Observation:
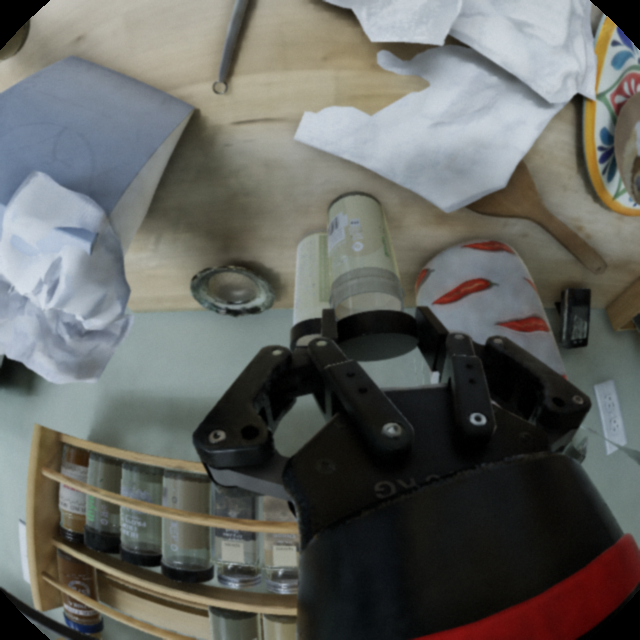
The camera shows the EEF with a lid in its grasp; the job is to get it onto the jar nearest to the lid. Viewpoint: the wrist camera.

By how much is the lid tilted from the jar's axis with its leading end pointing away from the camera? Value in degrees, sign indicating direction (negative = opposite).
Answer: -5
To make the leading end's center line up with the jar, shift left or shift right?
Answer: Left
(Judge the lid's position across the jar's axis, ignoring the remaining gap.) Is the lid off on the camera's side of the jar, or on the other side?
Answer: the camera's side
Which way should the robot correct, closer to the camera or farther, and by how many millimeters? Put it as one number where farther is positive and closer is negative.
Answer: +4.0 mm
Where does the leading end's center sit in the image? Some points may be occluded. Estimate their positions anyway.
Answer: (373, 329)
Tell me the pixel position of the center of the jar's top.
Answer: (368, 311)
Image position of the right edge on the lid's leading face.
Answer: (416, 324)
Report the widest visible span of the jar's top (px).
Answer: 74 px
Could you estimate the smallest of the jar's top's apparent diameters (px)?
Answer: 38 px
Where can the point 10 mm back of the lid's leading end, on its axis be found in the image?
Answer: (375, 344)
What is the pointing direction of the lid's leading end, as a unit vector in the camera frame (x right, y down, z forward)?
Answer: [-0.03, -0.91, 0.42]
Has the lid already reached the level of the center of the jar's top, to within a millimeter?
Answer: No
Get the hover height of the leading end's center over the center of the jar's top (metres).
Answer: 0.0147 m
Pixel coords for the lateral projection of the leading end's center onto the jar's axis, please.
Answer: (370, 332)
